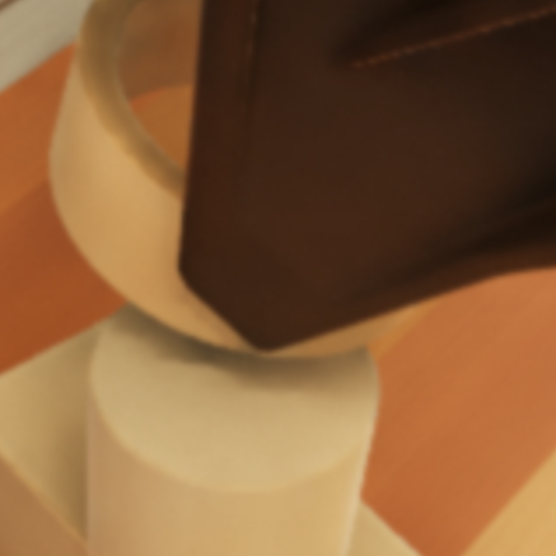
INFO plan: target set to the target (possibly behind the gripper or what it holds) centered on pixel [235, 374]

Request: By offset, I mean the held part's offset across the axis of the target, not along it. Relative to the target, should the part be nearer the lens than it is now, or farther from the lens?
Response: Nearer
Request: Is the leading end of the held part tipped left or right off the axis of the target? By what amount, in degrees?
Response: Left, 11°
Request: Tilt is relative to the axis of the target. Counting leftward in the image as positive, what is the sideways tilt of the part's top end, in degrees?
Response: -11°
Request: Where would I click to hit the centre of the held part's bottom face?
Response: (247, 203)
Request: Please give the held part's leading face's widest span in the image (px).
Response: 402 px
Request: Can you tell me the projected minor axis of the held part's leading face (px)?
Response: 273 px
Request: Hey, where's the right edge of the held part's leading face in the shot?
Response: (433, 254)
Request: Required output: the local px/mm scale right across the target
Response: 10.2
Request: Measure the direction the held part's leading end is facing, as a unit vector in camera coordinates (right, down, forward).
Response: [-0.32, 0.52, 0.79]
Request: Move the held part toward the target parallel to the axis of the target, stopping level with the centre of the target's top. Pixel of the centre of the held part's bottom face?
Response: (241, 254)
